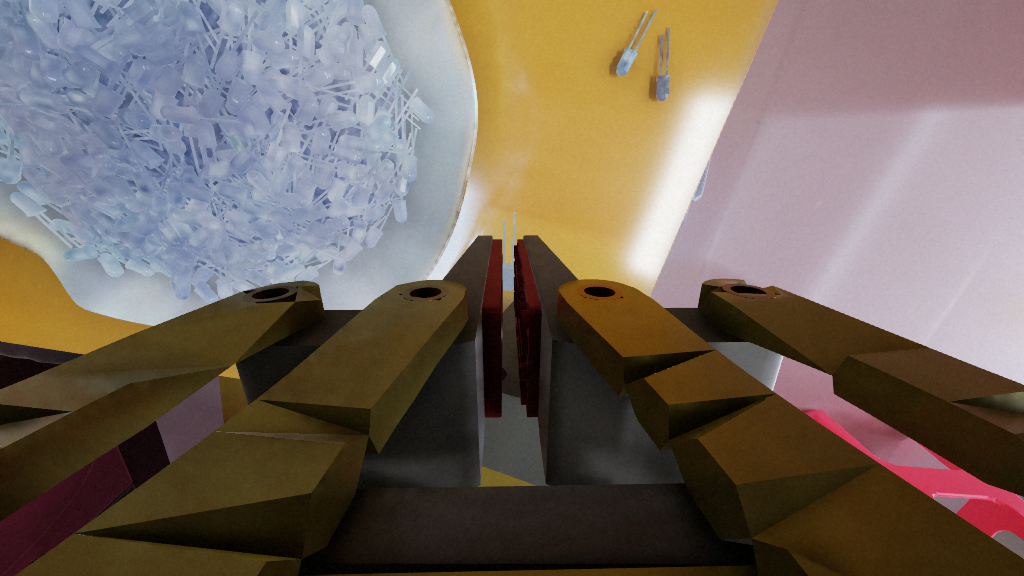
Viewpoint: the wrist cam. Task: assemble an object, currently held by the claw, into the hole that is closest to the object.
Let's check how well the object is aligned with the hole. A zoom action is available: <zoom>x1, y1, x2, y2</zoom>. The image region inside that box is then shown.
<zoom>320, 150, 590, 420</zoom>
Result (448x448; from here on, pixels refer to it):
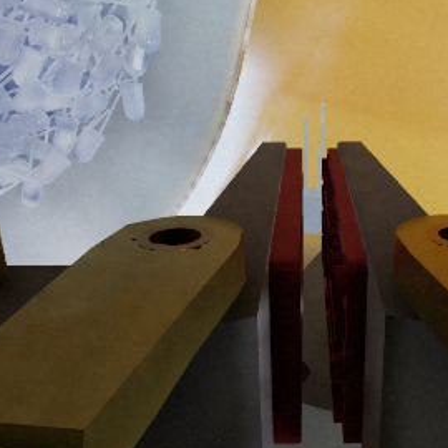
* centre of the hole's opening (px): (288, 371)
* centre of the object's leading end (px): (311, 233)
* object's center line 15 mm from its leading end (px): (313, 159)
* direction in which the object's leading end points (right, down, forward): [-0.03, 0.92, 0.40]
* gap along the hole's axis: 29.5 mm
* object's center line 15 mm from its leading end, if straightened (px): (312, 158)
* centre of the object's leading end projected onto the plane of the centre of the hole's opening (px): (308, 358)
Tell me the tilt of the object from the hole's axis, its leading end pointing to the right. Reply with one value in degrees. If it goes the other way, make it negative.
-1
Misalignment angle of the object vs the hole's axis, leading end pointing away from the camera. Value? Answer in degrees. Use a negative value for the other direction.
+1
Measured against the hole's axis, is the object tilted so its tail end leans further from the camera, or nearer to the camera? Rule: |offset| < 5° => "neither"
neither
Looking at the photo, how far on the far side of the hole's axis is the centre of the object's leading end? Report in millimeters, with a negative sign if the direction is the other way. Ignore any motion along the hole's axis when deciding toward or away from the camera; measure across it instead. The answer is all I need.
+4.6
